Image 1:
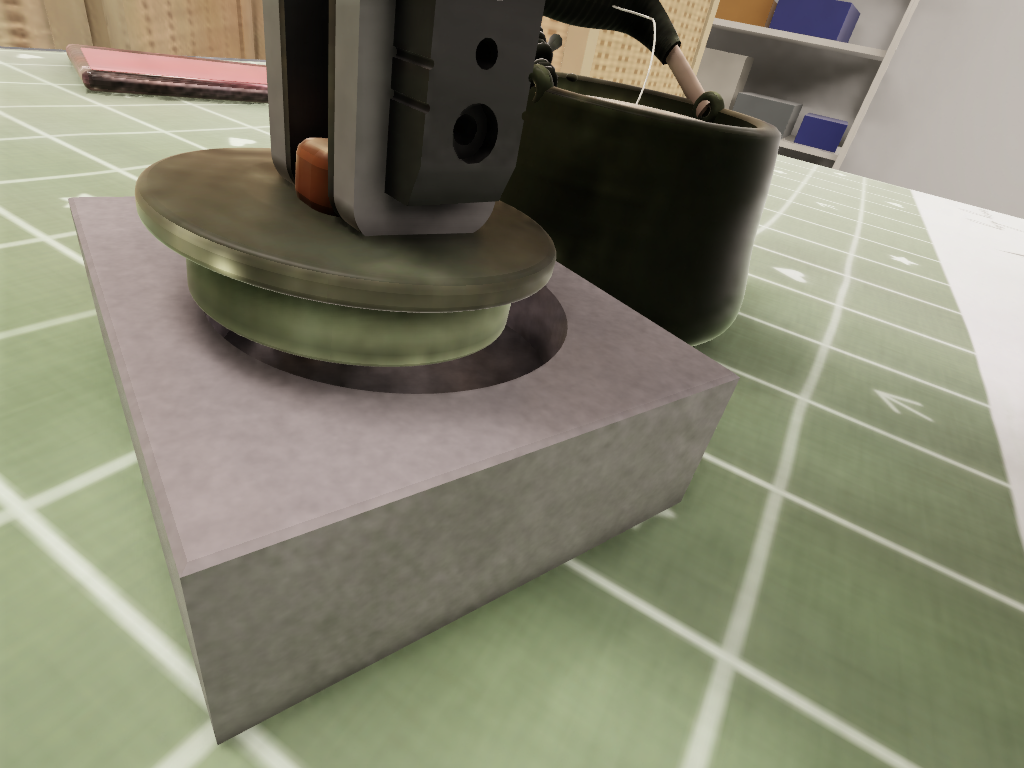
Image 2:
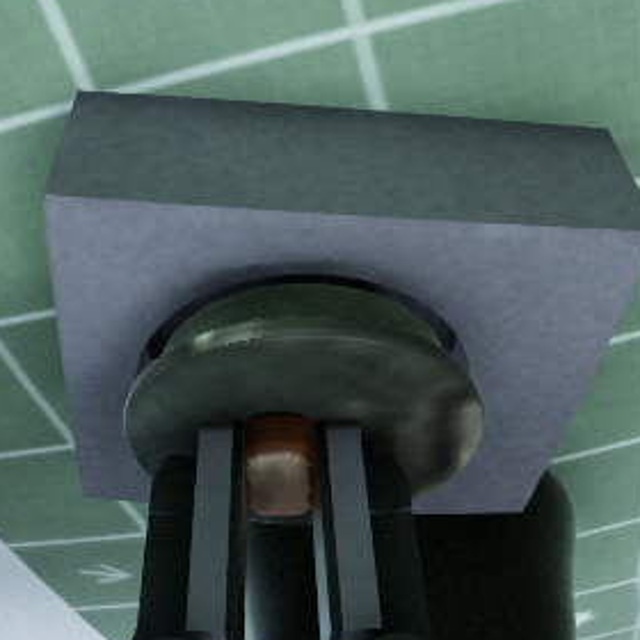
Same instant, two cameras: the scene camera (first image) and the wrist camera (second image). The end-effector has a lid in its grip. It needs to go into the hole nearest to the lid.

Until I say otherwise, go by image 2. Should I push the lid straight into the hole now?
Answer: Not yet. Swing the lid's tail end 4° toward the camera, pivoting on its leading end. Move the lid 7.3 mm away from the camera. Then push it straight in.
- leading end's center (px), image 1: [360, 289]
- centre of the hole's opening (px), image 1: [397, 292]
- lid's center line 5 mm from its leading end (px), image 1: [362, 260]
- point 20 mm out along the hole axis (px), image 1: [406, 174]
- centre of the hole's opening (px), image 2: [302, 394]
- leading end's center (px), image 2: [303, 376]
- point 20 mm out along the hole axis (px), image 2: [305, 486]
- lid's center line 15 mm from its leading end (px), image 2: [304, 449]
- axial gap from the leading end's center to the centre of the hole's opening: 1.8 mm
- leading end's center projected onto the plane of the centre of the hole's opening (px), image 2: [303, 368]
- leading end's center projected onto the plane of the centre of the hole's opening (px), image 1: [359, 299]
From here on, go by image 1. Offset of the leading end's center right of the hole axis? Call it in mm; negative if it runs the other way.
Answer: -6.2
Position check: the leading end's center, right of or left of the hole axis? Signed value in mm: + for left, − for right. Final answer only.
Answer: 6.2
